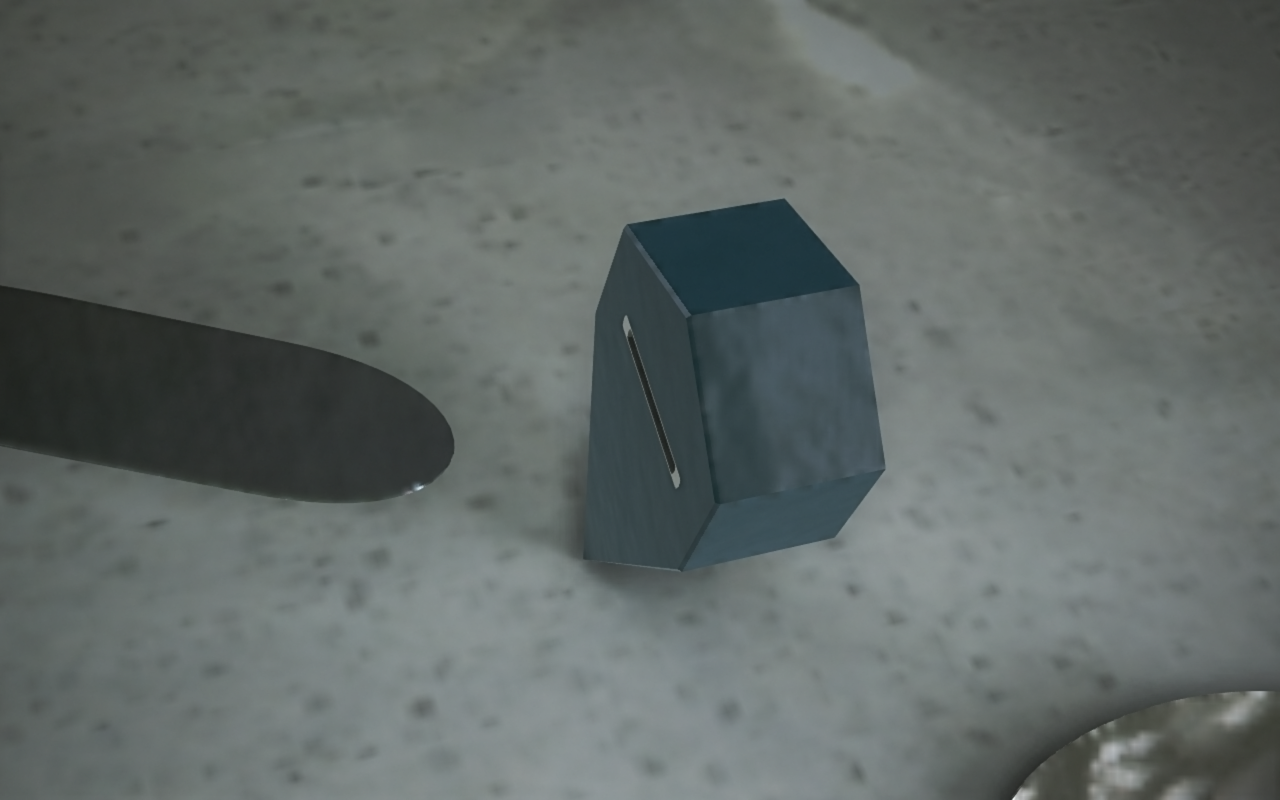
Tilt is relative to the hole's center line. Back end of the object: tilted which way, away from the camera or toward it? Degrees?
Away from the camera, 8°
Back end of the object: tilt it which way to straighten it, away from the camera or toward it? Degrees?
Toward the camera, 8°
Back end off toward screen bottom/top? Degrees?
Toward screen top, 23°
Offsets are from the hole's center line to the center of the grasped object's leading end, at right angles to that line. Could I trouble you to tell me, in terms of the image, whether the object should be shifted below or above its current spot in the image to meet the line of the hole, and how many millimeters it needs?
Above, 2 mm
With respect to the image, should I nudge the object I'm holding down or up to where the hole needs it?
up
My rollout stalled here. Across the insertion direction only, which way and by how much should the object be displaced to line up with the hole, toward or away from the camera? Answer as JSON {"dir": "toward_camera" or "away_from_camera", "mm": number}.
{"dir": "away_from_camera", "mm": 3}
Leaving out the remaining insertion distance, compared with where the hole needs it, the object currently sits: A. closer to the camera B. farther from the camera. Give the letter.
A
